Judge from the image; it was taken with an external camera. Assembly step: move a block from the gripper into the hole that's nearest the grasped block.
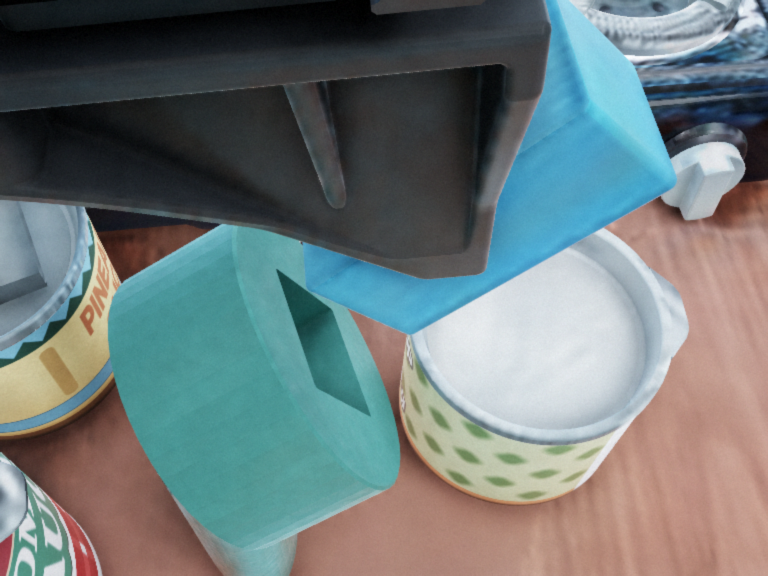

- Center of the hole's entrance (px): (324, 344)
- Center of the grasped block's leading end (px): (352, 255)
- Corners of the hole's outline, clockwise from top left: (275, 267), (332, 309), (371, 417), (315, 387)
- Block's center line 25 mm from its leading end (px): (444, 193)
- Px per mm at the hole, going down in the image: 4.3
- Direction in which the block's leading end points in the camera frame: [-0.72, 0.44, 0.54]
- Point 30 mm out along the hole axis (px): (438, 284)
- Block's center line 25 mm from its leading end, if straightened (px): (459, 195)
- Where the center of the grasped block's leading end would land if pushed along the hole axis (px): (271, 299)
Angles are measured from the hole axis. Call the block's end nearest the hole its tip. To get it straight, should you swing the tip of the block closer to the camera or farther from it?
closer
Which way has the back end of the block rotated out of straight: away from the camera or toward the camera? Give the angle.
Toward the camera, 20.9°
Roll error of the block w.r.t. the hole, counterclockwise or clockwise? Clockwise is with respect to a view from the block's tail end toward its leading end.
Clockwise
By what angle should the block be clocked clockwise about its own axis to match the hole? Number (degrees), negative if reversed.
-9.8
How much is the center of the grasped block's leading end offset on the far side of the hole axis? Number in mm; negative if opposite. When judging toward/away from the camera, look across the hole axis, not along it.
-18.7
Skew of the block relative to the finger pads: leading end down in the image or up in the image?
Down
